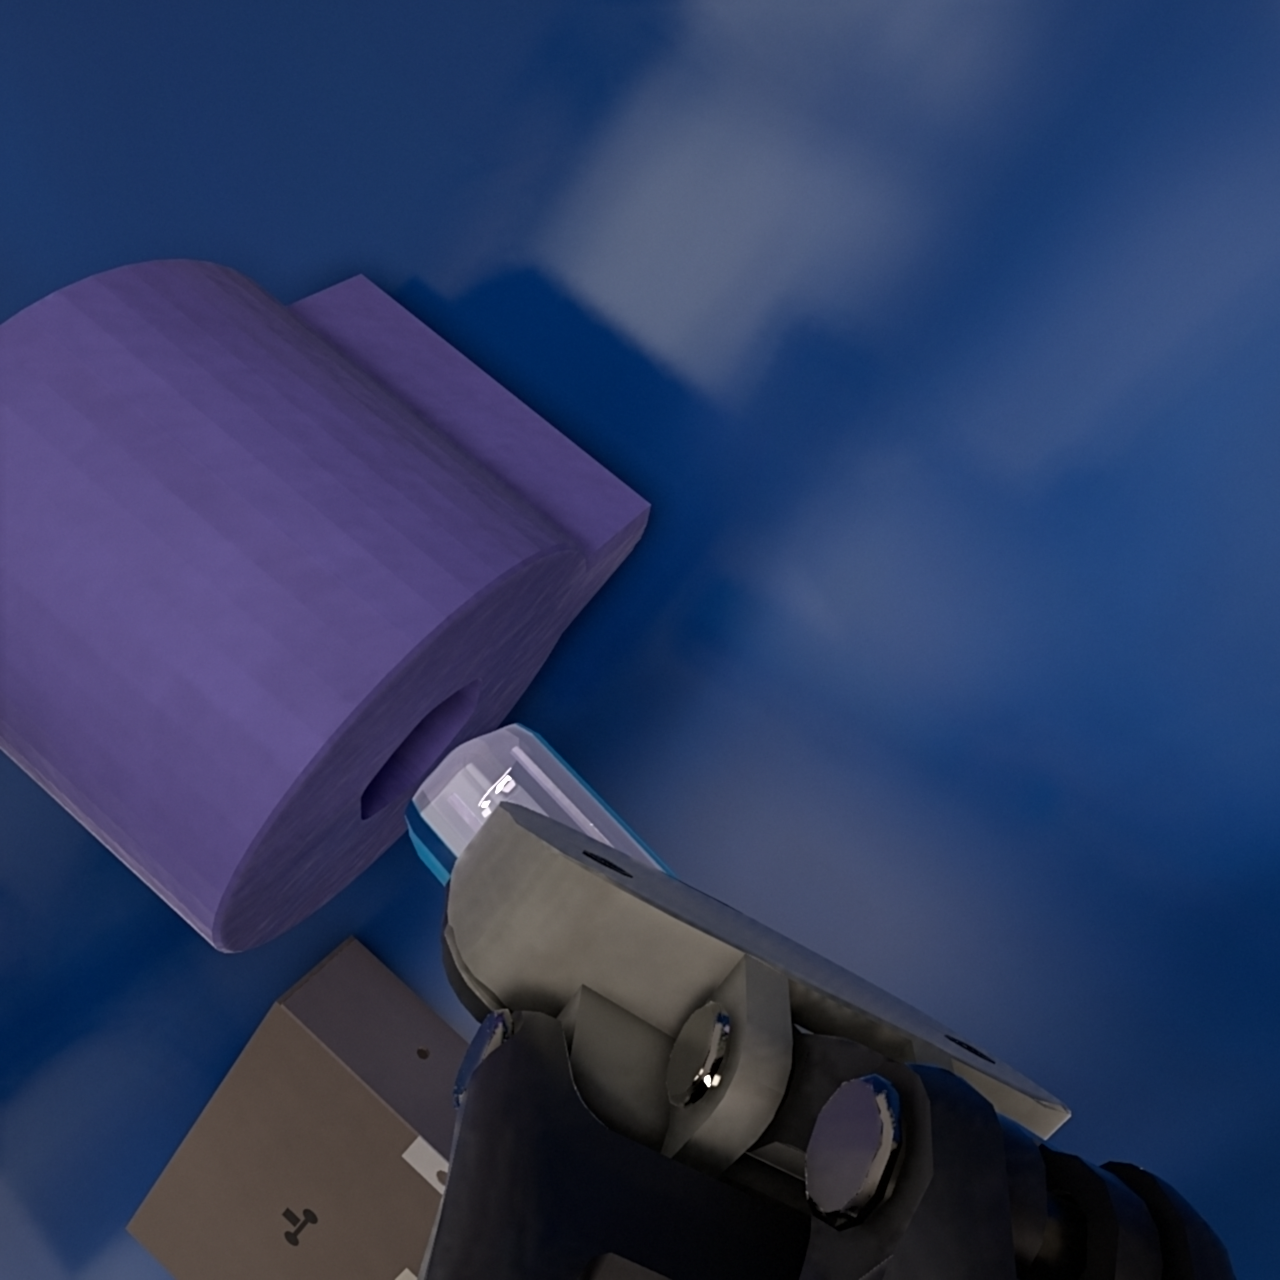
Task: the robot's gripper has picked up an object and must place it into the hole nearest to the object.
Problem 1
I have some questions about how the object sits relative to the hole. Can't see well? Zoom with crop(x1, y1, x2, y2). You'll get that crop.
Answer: crop(300, 650, 560, 910)
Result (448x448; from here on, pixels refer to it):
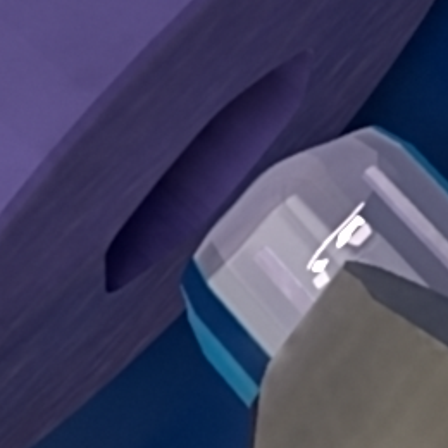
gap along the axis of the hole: 5 mm
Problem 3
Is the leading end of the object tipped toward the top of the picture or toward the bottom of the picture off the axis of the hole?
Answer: up
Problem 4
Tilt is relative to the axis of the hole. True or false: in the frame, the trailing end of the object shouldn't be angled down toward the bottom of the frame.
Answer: True
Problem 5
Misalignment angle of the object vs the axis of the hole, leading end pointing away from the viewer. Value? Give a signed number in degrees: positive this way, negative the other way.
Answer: +12
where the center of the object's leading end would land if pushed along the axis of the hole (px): (221, 165)
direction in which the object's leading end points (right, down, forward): [-0.68, -0.64, 0.35]
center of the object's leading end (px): (272, 208)
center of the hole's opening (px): (210, 171)
